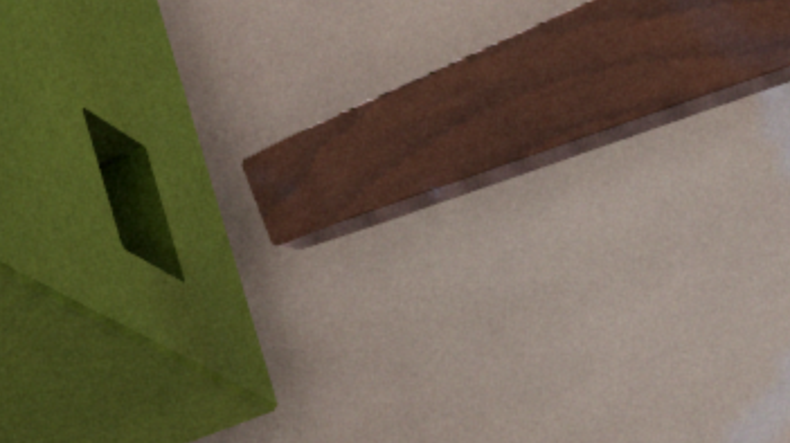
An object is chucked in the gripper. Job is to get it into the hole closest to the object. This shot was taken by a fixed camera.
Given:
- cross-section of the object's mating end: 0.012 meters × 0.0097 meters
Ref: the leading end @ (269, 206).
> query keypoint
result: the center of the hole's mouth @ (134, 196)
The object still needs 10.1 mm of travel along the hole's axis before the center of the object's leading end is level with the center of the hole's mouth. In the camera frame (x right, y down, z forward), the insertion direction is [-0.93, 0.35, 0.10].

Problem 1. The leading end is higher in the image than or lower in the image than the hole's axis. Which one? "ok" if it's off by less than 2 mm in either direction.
Lower
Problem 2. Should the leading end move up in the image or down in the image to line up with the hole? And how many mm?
Up, 4.1 mm
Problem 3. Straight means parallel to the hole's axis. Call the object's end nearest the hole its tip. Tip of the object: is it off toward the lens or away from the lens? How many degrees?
Toward the lens, 3.1°
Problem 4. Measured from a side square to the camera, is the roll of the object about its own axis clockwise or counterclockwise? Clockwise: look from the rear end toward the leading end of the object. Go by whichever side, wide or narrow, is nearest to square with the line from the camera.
Clockwise
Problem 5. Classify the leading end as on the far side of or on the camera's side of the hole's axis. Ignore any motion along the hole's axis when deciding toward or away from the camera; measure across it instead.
Camera's side
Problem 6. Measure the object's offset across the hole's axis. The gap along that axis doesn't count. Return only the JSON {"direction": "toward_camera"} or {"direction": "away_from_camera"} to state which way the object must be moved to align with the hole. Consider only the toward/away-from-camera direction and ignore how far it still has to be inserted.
{"direction": "away_from_camera"}
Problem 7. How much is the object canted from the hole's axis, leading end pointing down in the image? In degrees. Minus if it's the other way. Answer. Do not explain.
1.0
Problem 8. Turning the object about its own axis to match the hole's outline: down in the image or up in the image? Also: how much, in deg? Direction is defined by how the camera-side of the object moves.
Up, 11.7°
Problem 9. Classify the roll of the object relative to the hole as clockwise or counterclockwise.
Counterclockwise
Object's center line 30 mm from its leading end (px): (657, 51)
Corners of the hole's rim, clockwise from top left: (81, 105), (145, 146), (185, 283), (122, 248)
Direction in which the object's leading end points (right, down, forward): [-0.93, 0.37, 0.04]
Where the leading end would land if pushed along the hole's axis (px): (140, 255)
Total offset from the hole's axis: 6.0 mm
